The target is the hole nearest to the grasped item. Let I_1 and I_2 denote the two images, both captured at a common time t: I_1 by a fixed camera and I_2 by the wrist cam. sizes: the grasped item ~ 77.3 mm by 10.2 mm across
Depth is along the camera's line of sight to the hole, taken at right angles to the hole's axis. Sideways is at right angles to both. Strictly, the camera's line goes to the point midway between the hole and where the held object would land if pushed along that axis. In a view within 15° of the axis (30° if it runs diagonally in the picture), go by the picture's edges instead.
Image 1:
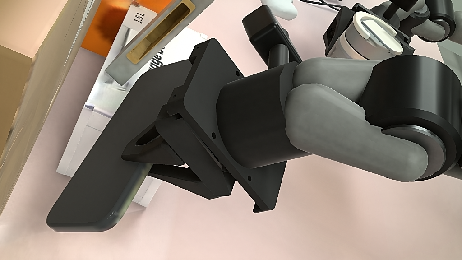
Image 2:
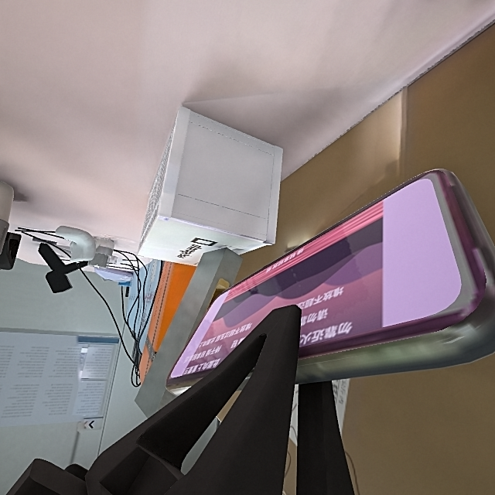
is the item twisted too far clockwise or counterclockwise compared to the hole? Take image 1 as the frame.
clockwise
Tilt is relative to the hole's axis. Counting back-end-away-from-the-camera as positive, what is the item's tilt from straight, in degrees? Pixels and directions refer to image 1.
18.3 degrees
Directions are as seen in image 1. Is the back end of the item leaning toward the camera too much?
No
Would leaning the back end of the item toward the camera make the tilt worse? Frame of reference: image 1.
No
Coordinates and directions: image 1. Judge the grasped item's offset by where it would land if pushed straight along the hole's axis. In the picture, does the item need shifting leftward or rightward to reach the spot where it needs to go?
It needs shifting leftward.
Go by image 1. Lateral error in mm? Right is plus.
28.6 mm
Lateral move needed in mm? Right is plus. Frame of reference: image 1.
-28.6 mm
